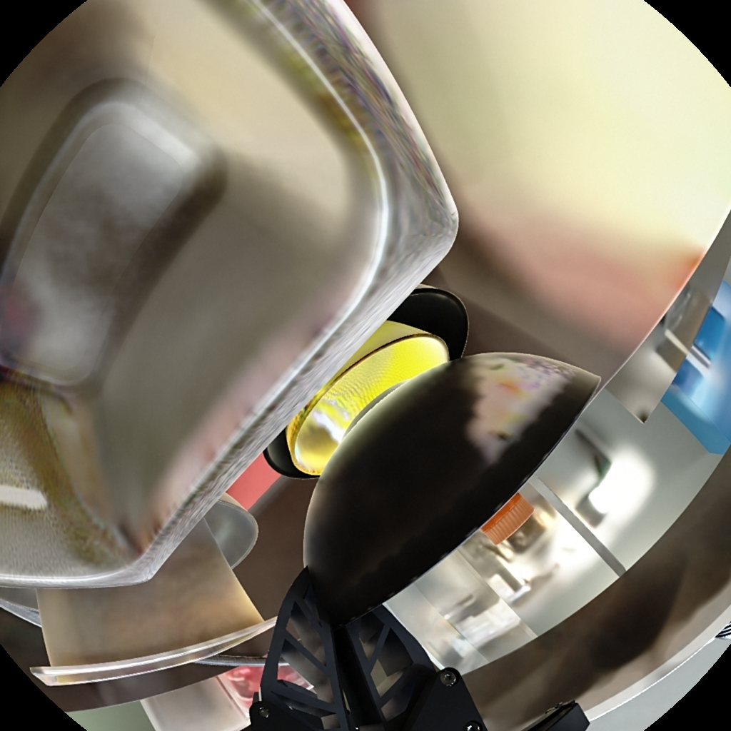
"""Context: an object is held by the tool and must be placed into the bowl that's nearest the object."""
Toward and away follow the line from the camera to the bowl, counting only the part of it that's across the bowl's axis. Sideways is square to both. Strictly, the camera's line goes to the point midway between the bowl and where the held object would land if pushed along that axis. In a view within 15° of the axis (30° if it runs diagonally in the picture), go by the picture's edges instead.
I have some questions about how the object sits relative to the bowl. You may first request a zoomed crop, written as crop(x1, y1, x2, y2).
crop(140, 250, 510, 620)
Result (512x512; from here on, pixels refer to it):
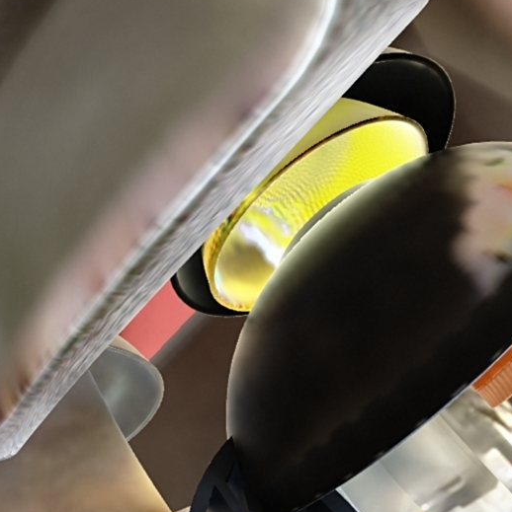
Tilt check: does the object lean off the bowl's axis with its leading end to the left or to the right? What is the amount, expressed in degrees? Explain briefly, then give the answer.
Leading end at (340, 238)
50 mm back along its center line: (426, 330)
If it were straight, that would be at (424, 332)
The difference has a component of 3.1 px to the right
At about 2.78 px/mm, that's 3.1 / 2.78 = 1.1 mm
Its back end leans asin(1.1 / 50) = 1° that way, so its leading end points to the left
Answer: 1 deg left
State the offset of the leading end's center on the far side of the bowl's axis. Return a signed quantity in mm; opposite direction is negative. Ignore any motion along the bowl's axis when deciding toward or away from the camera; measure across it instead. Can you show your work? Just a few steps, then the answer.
Leading end at (340, 238), bowl at (328, 225)
Gap along the axis ≈ 10.5 mm
Pushed straight in, it lands at (325, 221)
Its miss has a component of 5.7 px nearer to the camera
Scale that way ≈ 1.02 px/mm
Offset = 5.7 / 1.02 = 5.6 mm
Answer: -5.6
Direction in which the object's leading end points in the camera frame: [-0.60, -0.60, 0.54]
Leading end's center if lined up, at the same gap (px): (343, 243)
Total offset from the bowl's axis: 5.6 mm
